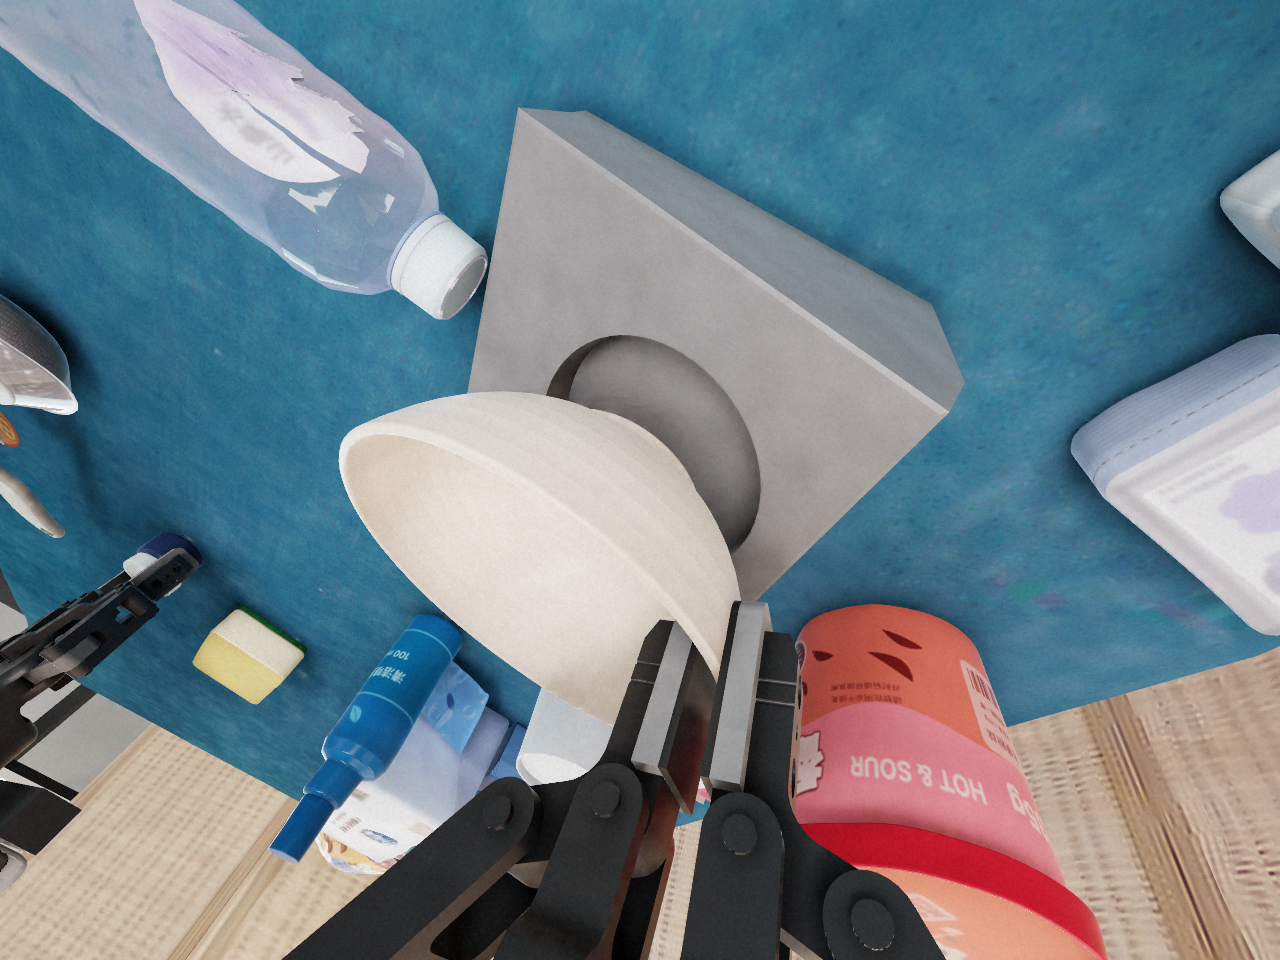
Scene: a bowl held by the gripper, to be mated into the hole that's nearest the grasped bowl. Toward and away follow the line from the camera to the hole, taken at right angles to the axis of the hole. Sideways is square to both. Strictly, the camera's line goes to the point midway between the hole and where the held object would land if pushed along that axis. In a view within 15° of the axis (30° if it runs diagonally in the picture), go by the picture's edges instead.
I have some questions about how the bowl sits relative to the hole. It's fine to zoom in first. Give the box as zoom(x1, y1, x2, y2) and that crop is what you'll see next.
zoom(410, 280, 880, 750)
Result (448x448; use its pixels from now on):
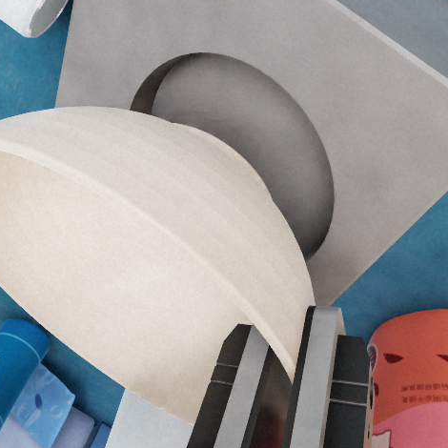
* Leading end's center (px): (199, 189)
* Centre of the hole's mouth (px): (217, 173)
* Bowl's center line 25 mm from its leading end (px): (157, 242)
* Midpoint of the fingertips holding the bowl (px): (300, 352)
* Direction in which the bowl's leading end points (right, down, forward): [0.50, -0.65, 0.58]
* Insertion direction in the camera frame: [0.58, -0.42, 0.70]
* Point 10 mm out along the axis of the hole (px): (199, 185)
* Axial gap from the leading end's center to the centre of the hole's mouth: 10 mm
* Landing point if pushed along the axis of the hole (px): (217, 177)
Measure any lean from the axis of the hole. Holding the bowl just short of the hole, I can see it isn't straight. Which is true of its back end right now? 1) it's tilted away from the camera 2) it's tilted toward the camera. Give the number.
1
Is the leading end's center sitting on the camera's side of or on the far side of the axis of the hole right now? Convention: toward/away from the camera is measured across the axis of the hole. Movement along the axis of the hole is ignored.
Far side
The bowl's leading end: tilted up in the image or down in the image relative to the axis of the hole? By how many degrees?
13.6° up
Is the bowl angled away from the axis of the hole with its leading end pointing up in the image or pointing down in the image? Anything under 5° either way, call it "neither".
Up
